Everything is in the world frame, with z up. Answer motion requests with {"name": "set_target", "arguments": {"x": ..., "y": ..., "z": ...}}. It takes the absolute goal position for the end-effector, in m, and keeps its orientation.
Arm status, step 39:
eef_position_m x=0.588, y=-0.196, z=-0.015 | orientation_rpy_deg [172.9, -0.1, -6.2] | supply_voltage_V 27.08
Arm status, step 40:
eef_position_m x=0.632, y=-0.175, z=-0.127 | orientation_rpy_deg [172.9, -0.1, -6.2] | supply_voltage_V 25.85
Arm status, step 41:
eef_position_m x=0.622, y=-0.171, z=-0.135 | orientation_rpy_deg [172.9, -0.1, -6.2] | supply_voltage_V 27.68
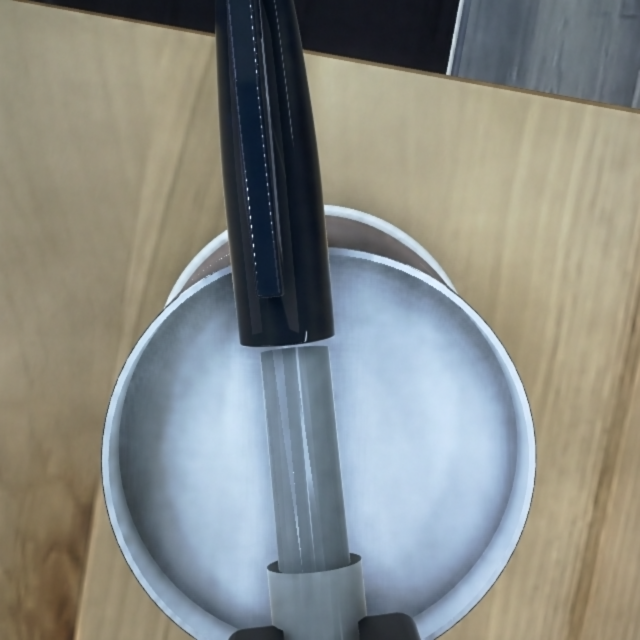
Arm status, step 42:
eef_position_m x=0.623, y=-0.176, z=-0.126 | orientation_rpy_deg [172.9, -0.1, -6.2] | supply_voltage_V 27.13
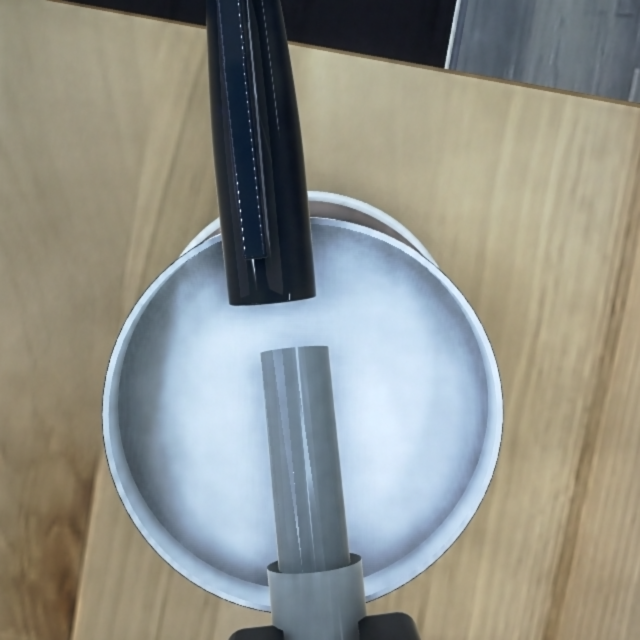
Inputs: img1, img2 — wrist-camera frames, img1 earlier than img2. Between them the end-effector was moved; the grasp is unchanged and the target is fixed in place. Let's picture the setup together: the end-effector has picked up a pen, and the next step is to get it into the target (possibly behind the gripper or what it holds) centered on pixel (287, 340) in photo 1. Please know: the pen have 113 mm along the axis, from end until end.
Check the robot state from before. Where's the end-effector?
x=0.623, y=-0.176, z=-0.126
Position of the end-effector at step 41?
x=0.622, y=-0.171, z=-0.135
